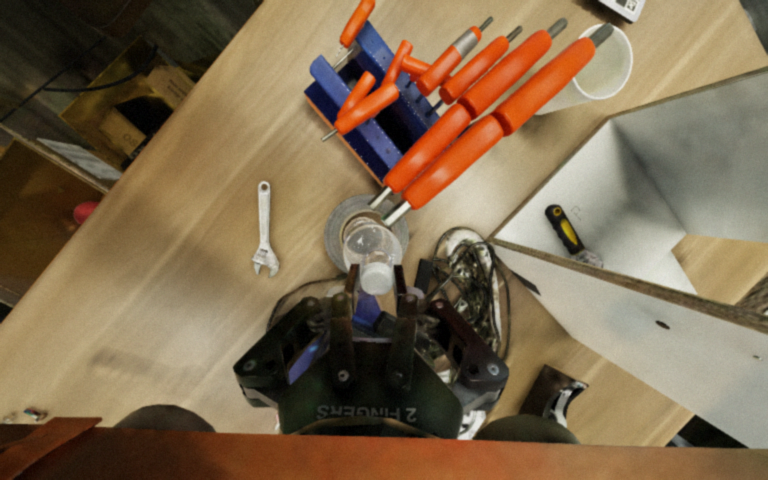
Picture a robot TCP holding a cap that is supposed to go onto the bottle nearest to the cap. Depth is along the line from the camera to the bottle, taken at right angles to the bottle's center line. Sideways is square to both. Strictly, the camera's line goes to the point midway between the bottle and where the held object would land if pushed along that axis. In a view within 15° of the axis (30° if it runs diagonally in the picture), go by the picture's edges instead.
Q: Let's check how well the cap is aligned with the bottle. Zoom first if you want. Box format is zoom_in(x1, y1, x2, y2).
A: zoom_in(330, 220, 430, 320)
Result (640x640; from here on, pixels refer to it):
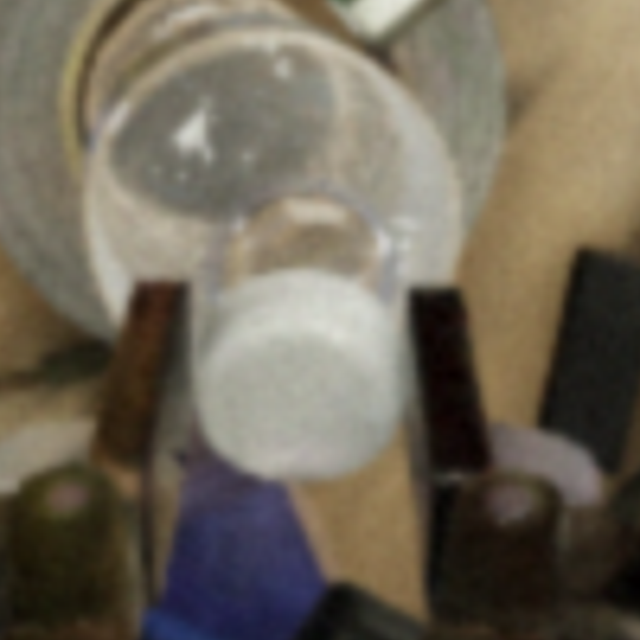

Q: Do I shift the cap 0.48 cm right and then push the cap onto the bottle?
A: Not yet. Swing the cap's back end 16 deg right and 20 deg to the near side, pivoting on its leading end. Then make that move, and guide it straight on.

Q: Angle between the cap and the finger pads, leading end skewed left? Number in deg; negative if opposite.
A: 1
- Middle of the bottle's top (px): [308, 281]
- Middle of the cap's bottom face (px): [300, 352]
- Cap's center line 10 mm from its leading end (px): [298, 406]
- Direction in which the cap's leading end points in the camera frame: [0.00, -0.56, 0.83]

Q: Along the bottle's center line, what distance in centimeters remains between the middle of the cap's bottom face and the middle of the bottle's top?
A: Can't tell exactly from this far: about 1.80 to 4.30 cm. A closer look would help.
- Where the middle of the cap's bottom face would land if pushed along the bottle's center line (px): [278, 296]
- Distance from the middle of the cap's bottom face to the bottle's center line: 0.48 cm
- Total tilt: 25 deg
